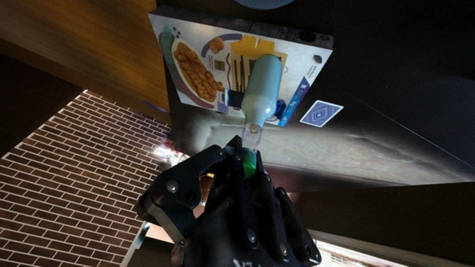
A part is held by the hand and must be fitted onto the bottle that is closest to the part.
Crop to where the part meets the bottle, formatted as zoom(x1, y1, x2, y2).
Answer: zoom(190, 100, 290, 200)
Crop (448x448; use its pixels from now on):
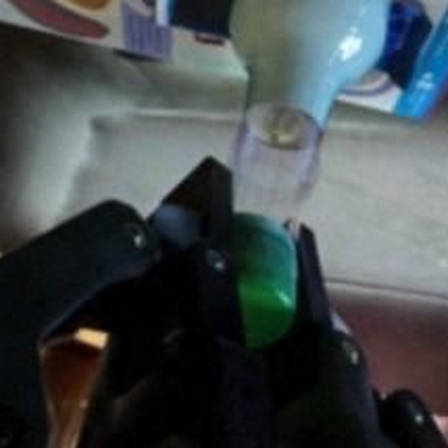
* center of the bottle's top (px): (257, 229)
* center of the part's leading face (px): (242, 250)
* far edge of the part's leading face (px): (237, 284)
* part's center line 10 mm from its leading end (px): (241, 280)
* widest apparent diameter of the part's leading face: 104 px
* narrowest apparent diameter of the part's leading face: 73 px
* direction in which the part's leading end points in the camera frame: [0.08, -0.59, 0.80]
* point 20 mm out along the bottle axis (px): (238, 305)
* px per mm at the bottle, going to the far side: 1.6
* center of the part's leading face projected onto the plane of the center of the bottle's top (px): (248, 227)
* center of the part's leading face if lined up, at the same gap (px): (251, 252)
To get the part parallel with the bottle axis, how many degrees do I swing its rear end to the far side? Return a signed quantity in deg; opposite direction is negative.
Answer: 23
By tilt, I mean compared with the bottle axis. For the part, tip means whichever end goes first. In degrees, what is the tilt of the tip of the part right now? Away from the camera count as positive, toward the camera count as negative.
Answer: +23°
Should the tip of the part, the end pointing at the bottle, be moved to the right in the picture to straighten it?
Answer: Yes
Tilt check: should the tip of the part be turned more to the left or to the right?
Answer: right
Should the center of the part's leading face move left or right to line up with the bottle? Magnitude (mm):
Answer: 2.3 mm right
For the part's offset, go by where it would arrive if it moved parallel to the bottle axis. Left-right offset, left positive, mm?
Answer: 2.3 mm
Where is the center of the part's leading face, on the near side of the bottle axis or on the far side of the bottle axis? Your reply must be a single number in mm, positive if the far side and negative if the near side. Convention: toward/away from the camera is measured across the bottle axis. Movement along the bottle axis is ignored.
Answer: 0.1
